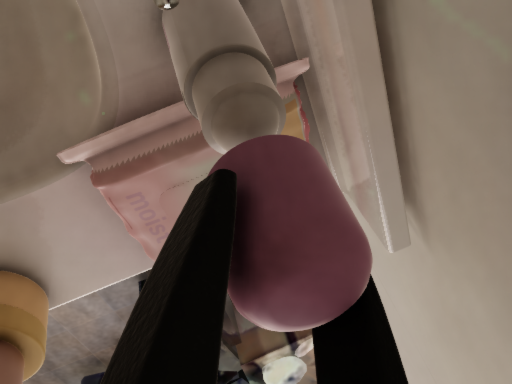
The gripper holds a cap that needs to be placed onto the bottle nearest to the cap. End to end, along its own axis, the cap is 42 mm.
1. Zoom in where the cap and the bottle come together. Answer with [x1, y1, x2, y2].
[160, 80, 380, 300]
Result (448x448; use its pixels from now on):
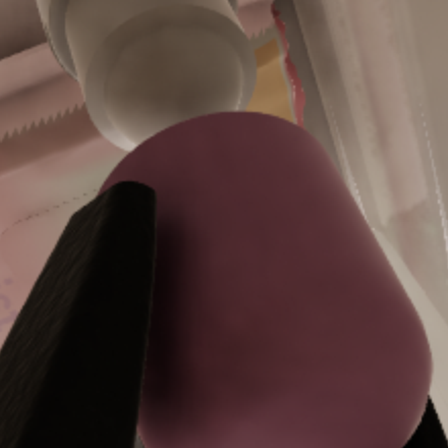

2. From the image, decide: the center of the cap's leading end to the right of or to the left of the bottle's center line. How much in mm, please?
1.6 mm left

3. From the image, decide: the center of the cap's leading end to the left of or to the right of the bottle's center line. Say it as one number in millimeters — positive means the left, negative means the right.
1.6

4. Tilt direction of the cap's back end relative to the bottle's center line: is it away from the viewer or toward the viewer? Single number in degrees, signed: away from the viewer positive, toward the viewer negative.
0

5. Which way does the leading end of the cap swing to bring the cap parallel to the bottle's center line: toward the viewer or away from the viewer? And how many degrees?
0 degrees

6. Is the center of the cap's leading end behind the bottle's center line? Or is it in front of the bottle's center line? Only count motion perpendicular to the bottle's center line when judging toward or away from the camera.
In front

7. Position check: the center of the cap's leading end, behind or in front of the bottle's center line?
In front
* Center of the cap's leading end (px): [215, 219]
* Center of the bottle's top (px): [187, 120]
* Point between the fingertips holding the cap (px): [250, 293]
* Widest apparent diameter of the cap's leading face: 260 px
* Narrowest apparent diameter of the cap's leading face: 194 px
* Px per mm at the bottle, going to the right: 6.1
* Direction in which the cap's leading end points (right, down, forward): [-0.24, -0.62, 0.75]
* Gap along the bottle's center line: 28.7 mm
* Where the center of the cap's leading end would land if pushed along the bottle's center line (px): [172, 109]
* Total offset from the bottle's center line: 3.6 mm
